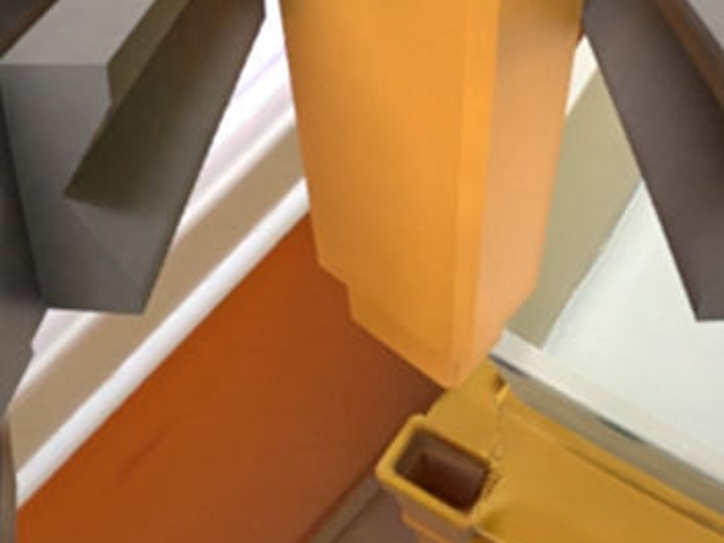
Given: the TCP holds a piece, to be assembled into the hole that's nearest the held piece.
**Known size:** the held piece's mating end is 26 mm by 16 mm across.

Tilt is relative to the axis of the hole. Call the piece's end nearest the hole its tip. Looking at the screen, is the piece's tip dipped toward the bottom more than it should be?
Yes

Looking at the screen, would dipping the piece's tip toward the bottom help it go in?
No

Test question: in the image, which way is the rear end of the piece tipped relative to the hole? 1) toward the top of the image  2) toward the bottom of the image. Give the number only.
1

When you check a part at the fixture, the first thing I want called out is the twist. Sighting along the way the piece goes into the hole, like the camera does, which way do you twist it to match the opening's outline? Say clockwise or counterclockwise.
counterclockwise

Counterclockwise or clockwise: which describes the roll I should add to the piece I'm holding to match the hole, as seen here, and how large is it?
Counterclockwise, 7°.

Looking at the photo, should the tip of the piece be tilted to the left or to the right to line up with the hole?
To the right.

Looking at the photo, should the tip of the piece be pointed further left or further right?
It should be pointed further right.

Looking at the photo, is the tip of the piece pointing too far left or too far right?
It's pointing too far left.

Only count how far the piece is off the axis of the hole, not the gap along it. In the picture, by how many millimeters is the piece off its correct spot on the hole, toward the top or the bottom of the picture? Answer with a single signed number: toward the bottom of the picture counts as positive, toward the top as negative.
-7.4 mm

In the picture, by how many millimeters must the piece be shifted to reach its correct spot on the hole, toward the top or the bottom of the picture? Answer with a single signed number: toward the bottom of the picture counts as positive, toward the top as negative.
+7.4 mm

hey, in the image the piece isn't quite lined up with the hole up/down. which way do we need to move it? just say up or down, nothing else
down
